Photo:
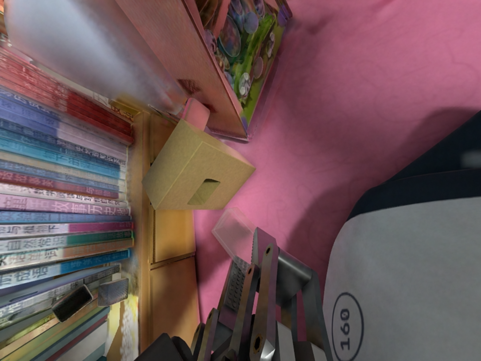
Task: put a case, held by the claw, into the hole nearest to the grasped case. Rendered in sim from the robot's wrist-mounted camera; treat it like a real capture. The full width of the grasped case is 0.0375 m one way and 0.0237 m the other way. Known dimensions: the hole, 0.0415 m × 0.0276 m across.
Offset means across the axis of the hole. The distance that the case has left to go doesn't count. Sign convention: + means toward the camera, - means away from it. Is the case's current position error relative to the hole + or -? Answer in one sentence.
The error is -.
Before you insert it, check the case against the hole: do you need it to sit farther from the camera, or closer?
Closer
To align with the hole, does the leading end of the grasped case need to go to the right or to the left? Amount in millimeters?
left, 1 mm
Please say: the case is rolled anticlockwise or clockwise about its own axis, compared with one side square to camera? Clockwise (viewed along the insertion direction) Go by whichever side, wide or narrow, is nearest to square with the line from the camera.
anticlockwise
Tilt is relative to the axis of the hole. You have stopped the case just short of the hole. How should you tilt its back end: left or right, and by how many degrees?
Left, 4°
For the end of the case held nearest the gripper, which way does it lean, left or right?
right
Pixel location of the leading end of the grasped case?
(223, 218)
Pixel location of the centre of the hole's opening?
(204, 192)
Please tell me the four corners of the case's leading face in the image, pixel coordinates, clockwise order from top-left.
(225, 207), (236, 205), (222, 226), (209, 231)
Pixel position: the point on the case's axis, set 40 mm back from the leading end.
(246, 244)
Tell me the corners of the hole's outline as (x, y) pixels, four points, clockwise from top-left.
(206, 177), (221, 181), (202, 205), (186, 204)
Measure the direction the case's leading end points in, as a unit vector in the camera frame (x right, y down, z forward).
[-0.66, -0.61, 0.44]
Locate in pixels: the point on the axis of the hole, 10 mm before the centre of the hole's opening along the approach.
(208, 198)
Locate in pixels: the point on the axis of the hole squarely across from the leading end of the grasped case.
(219, 213)
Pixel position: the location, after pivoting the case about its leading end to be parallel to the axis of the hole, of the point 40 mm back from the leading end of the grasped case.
(244, 246)
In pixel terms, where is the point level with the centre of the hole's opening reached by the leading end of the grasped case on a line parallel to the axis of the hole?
(209, 198)
